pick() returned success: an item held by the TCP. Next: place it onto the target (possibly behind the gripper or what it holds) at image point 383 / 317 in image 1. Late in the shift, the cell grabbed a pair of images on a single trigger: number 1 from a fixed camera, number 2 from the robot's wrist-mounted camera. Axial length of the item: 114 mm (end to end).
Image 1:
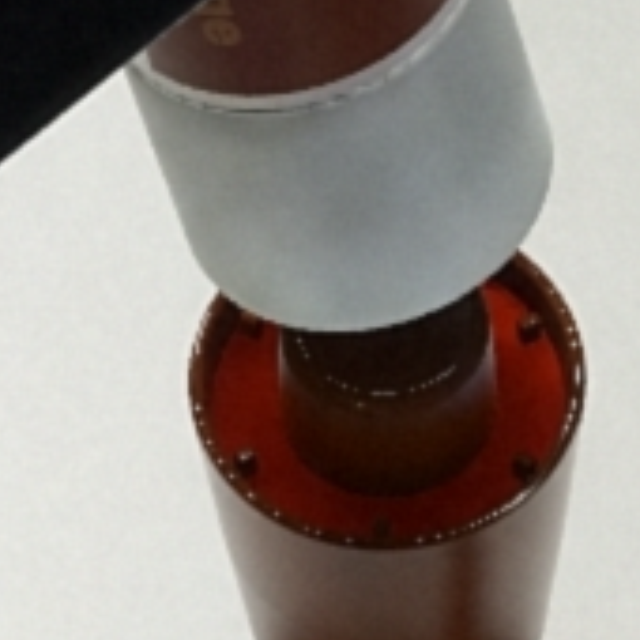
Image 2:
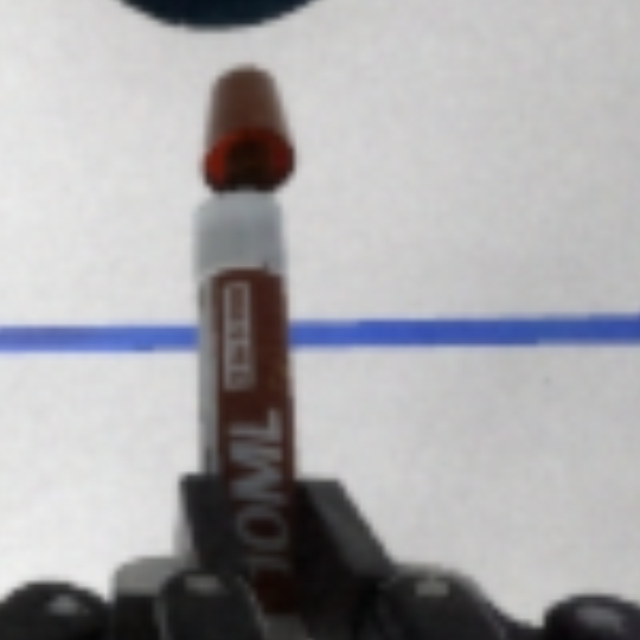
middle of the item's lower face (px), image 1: (369, 186)
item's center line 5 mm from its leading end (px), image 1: (345, 117)
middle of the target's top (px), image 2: (249, 184)
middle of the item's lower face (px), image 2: (237, 215)
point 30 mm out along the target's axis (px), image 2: (256, 295)
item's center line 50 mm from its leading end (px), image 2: (247, 451)
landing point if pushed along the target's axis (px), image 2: (236, 195)
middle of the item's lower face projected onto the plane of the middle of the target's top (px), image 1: (372, 252)

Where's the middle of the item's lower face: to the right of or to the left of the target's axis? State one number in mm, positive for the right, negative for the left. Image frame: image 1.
0

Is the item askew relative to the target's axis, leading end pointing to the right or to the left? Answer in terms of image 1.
right

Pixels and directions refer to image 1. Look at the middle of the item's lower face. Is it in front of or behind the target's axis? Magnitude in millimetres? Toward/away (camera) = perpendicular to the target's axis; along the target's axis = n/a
behind, 4 mm

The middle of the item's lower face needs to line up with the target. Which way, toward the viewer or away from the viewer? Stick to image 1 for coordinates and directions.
toward

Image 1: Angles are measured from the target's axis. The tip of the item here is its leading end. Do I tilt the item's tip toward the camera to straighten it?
No.

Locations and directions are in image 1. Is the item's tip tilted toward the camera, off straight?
Yes.
